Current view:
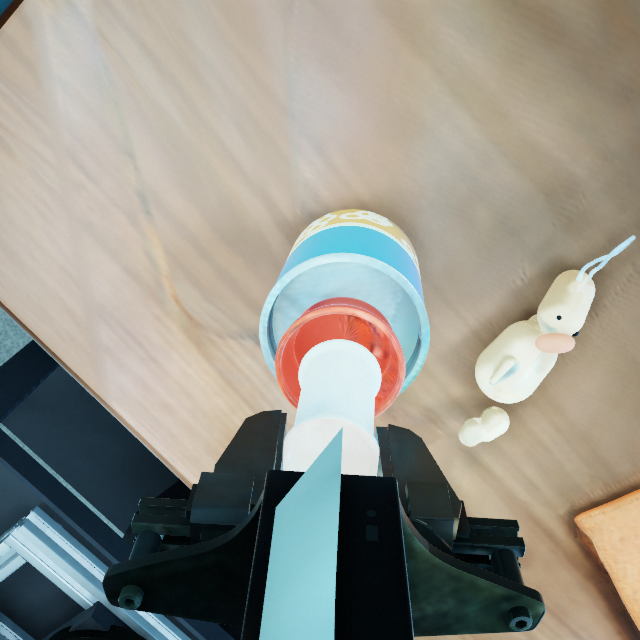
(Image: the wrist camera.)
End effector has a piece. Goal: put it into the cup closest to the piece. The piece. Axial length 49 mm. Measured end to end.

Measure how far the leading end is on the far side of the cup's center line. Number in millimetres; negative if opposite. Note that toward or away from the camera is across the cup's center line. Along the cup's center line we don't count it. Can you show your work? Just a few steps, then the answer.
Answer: Leading end at [339, 375], cup at [339, 369]
Gap along the axis ≈ 4.9 mm
Pushed straight in, it lands at [340, 369]
Its miss has a component of 0.6 px closer to the camera
Scale that way ≈ 2.49 px/mm
Offset = 0.6 / 2.49 = 0.2 mm
Answer: -0.2
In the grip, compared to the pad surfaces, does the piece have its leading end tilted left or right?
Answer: right
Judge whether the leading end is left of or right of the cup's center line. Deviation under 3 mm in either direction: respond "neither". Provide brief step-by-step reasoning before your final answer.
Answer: Leading end at [339, 375], cup at [339, 369]
Gap along the axis ≈ 4.9 mm
Pushed straight in, it lands at [340, 369]
Its miss has a component of 1.2 px right
Scale that way ≈ 2.77 px/mm
Offset = 1.2 / 2.77 = 0.4 mm
Answer: neither
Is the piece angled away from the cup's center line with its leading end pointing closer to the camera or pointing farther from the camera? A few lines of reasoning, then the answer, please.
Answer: If it were straight, the piece would be seen about 27° from end-on
It's seen about 30° from end-on
Its tail end leans 30 - 27 = 3° farther from the camera, so its leading end points closer to the camera
Answer: closer
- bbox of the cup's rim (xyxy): [280, 314, 399, 421]
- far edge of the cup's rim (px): [332, 421]
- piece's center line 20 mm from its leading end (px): [336, 405]
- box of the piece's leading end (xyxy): [299, 338, 381, 410]
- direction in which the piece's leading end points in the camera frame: [0.08, -0.43, 0.90]
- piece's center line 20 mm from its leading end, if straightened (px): [336, 402]
